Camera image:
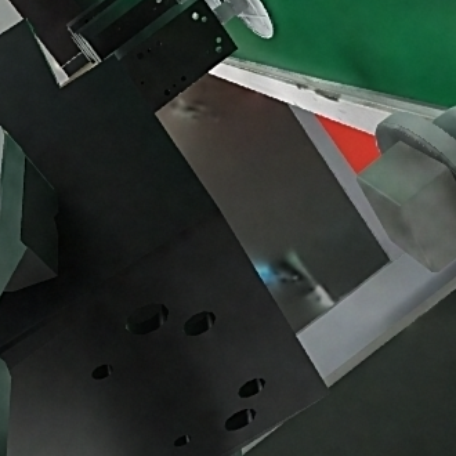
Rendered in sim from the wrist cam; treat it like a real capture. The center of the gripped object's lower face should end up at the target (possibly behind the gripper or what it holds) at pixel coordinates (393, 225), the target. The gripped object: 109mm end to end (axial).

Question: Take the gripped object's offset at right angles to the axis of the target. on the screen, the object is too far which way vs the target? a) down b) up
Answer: b

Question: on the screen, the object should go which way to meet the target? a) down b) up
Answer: a

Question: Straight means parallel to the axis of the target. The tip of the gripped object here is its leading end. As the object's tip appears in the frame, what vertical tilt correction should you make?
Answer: Tip tilted up

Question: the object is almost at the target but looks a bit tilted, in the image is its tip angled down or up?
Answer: its tip is angled down.
